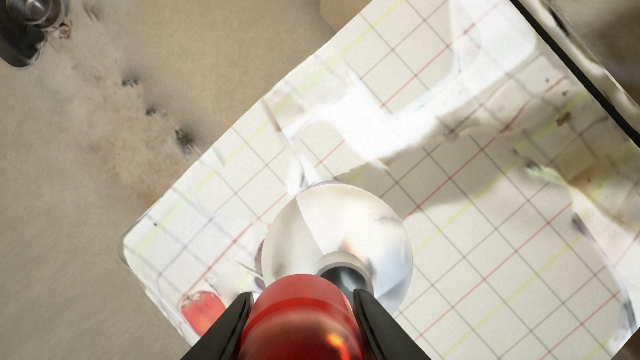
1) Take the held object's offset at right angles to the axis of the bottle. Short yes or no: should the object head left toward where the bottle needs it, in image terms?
No
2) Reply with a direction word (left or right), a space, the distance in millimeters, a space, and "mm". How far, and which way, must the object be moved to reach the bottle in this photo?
right 12 mm
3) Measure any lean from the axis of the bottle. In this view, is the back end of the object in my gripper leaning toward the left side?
No
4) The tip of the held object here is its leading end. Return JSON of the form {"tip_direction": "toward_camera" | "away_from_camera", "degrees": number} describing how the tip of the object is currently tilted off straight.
{"tip_direction": "away_from_camera", "degrees": 3}
